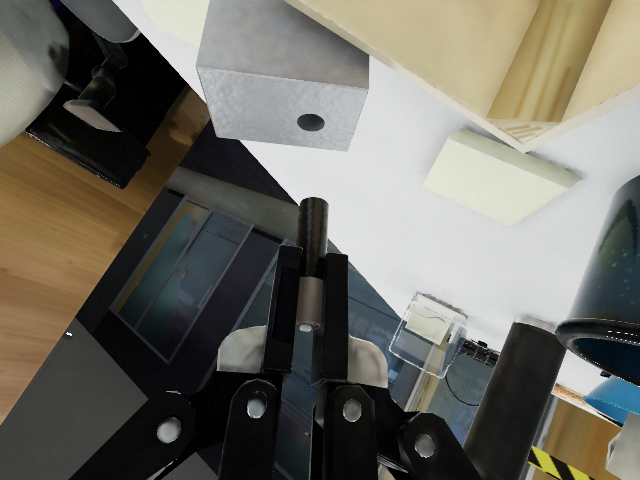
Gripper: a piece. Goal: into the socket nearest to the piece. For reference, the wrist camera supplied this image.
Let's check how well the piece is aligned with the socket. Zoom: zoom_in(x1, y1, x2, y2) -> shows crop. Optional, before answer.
zoom_in(180, 30, 470, 320)
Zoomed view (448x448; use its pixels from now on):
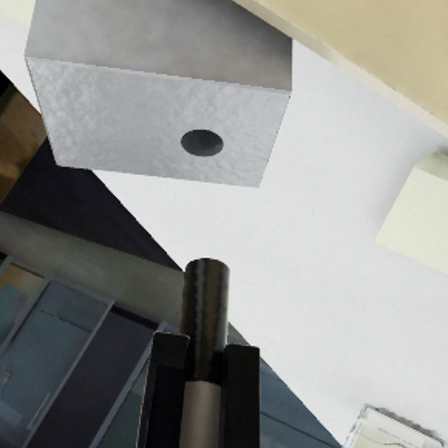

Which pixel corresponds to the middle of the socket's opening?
(202,143)

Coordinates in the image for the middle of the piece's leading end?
(207,269)

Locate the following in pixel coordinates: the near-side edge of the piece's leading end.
(208,257)

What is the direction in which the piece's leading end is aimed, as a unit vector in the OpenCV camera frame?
[0.05, -0.89, 0.45]

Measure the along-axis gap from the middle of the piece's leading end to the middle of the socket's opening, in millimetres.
37.5

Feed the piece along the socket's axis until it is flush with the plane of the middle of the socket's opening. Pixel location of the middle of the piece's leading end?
(216,135)

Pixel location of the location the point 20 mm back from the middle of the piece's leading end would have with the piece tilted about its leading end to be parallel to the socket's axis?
(202,352)

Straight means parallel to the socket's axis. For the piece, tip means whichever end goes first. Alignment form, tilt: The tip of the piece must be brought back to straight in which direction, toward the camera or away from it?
The tip must be brought back 8° toward the camera.

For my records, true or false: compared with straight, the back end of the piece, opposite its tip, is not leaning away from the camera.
True

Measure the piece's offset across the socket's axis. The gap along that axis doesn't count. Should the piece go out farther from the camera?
Yes

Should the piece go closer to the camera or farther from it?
Farther

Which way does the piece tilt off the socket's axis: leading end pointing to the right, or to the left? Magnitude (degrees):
0 degrees

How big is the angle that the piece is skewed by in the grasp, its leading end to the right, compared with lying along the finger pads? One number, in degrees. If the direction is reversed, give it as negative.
-1

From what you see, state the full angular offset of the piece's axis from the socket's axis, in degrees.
8
